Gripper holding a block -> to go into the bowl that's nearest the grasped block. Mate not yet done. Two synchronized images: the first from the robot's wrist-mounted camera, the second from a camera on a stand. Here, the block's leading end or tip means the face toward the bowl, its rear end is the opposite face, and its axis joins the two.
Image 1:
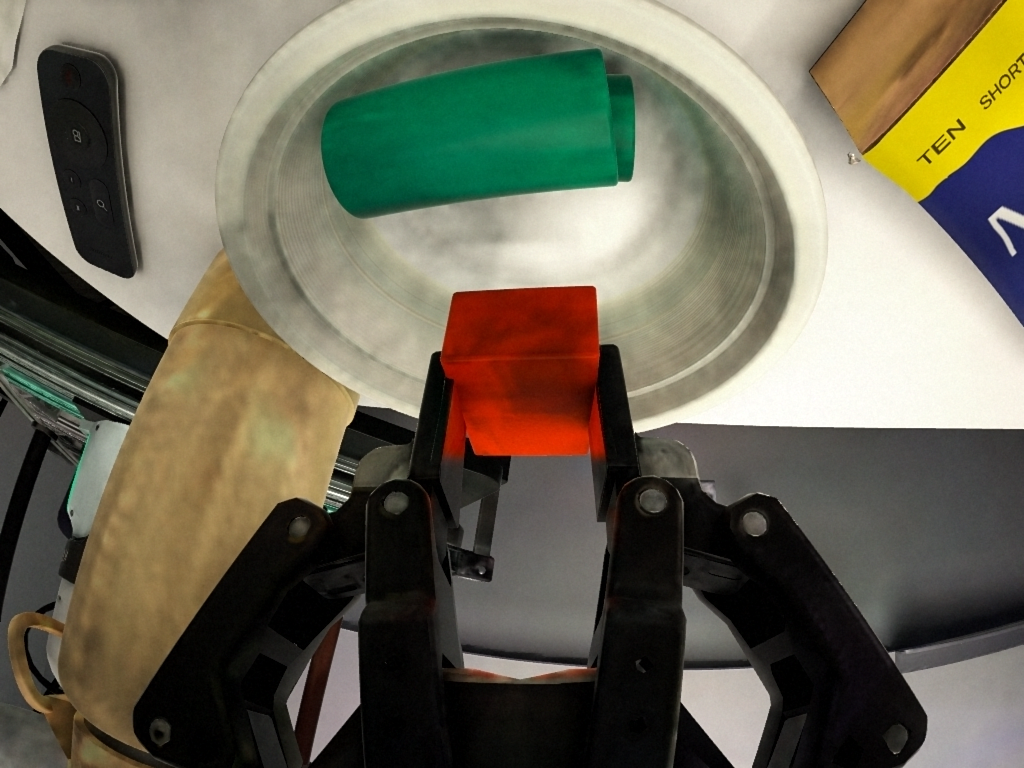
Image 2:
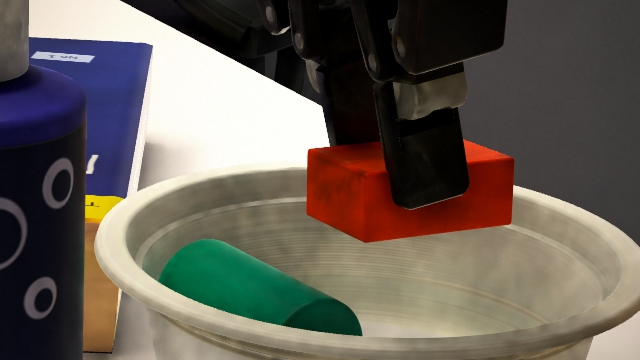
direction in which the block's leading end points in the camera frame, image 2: [-0.02, 0.97, 0.25]
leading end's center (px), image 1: (529, 349)

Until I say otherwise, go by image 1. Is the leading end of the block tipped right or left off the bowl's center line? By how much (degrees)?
left, 4°

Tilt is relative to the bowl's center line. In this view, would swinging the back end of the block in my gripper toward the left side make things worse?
No
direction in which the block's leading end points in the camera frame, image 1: [0.06, -0.84, 0.53]
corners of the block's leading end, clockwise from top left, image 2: (305, 215), (452, 198), (512, 225), (360, 245)
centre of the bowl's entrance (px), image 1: (504, 303)
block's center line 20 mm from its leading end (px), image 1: (525, 416)
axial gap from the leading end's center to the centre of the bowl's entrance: 3.4 mm
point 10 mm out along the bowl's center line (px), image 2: (376, 209)
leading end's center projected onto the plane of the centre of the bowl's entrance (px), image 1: (530, 339)
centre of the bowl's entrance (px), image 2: (373, 243)
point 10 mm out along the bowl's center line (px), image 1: (499, 335)

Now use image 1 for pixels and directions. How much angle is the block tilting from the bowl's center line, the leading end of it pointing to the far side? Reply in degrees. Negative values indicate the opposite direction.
+1
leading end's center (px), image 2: (408, 220)
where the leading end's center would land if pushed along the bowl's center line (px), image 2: (407, 231)

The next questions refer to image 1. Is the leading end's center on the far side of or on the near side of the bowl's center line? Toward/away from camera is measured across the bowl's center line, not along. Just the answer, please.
far side

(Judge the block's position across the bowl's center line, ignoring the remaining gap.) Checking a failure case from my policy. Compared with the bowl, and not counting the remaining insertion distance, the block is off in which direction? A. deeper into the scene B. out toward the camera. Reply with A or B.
A

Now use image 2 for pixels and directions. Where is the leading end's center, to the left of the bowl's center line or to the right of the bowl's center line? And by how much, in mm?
right, 9.3 mm

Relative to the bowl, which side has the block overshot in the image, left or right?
Right
